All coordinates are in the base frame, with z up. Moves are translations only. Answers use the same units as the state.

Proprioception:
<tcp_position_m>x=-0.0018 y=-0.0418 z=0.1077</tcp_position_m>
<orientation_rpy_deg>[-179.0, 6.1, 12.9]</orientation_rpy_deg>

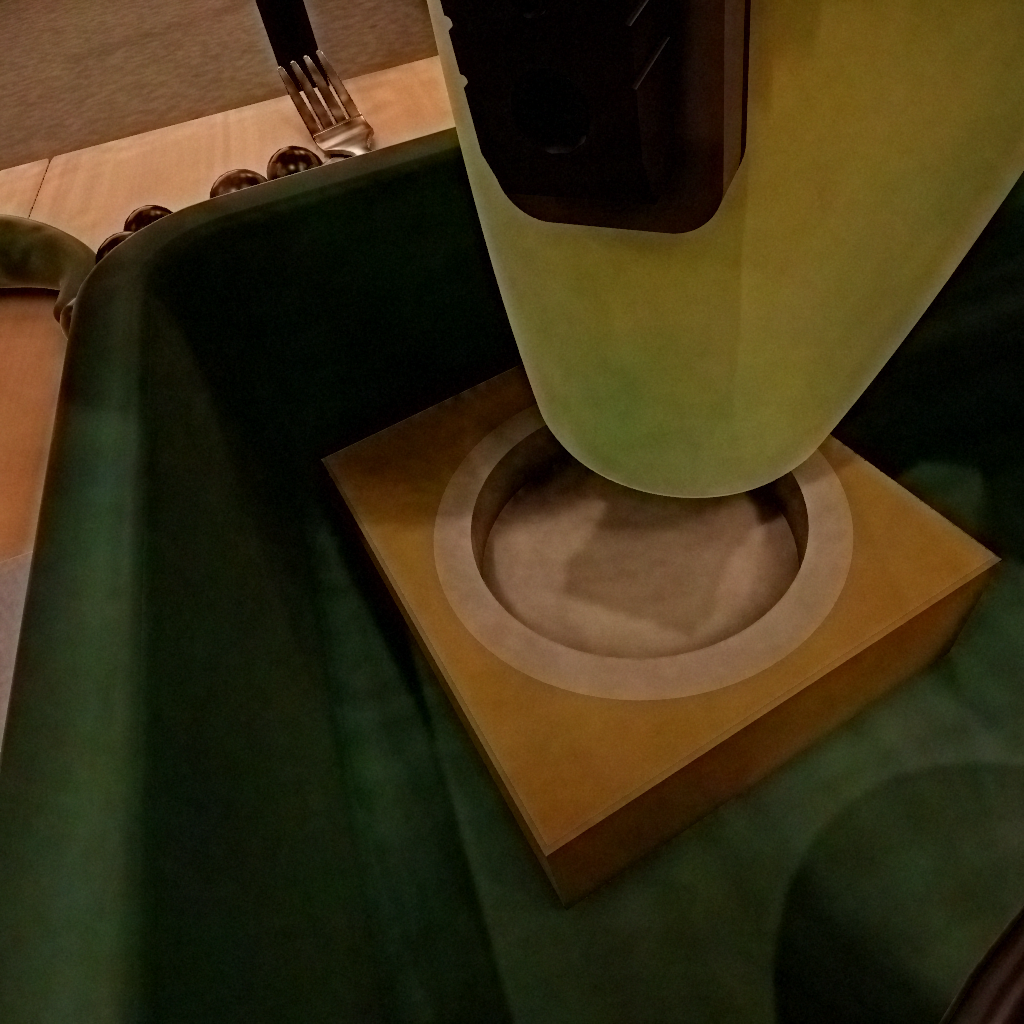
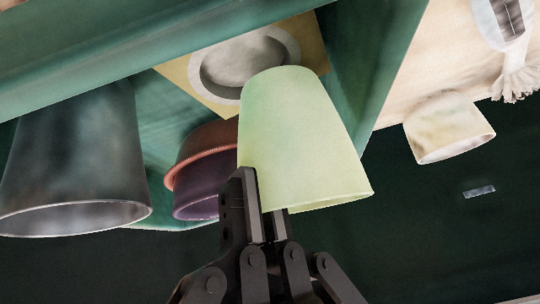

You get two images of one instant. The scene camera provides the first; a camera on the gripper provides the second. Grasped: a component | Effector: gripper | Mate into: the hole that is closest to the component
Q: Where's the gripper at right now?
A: x=-0.0018 y=-0.0418 z=0.1077

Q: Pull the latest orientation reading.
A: [-179.0, 6.1, 12.9]

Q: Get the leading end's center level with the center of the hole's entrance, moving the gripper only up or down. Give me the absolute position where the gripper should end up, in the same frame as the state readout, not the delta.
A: x=-0.0018 y=-0.0418 z=0.1000
